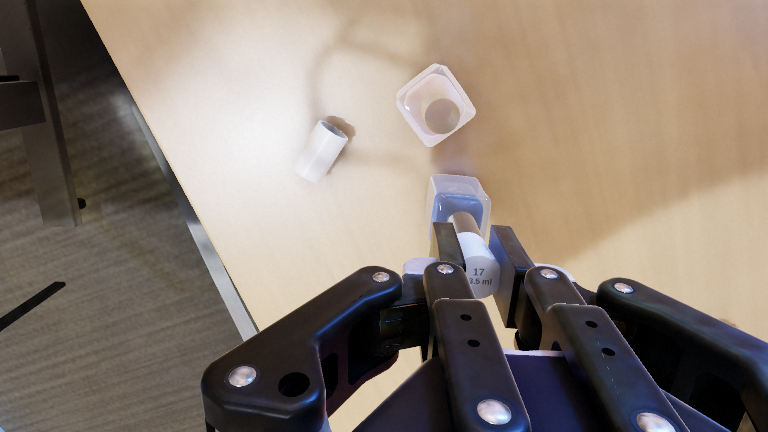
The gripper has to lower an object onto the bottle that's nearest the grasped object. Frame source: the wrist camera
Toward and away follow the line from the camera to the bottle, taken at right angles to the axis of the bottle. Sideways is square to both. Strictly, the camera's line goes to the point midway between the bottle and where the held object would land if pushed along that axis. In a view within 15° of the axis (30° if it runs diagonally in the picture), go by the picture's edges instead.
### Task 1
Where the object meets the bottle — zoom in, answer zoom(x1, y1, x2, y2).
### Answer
zoom(420, 190, 530, 300)
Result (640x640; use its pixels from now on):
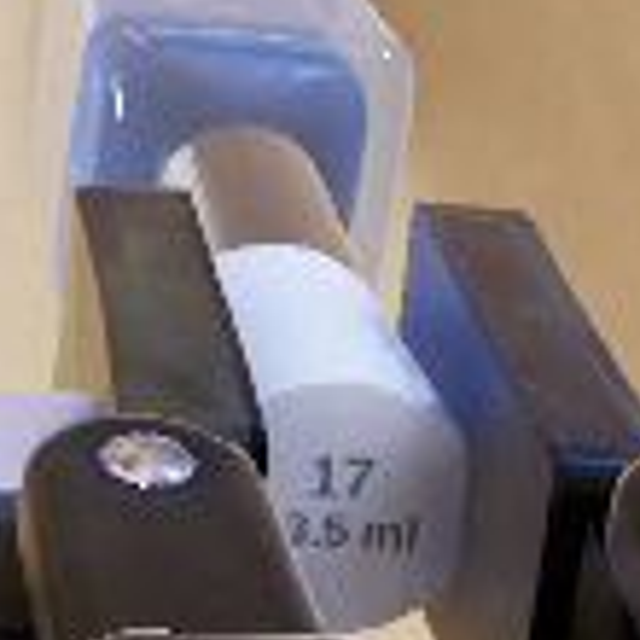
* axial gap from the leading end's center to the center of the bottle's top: 3.4 mm
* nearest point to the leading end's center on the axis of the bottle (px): (293, 351)

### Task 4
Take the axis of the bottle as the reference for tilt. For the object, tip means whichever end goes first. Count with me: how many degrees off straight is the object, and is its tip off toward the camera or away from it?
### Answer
6 degrees, away from the camera.

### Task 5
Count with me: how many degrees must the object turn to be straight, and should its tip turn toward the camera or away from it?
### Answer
6 degrees, toward the camera.

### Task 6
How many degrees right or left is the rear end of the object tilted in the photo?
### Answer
3° right.
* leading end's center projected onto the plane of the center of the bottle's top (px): (260, 342)
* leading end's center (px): (267, 363)
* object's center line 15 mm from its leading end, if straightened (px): (301, 462)
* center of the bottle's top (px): (285, 331)
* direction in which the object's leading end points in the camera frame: [0.03, -0.23, 0.97]
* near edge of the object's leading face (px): (226, 251)
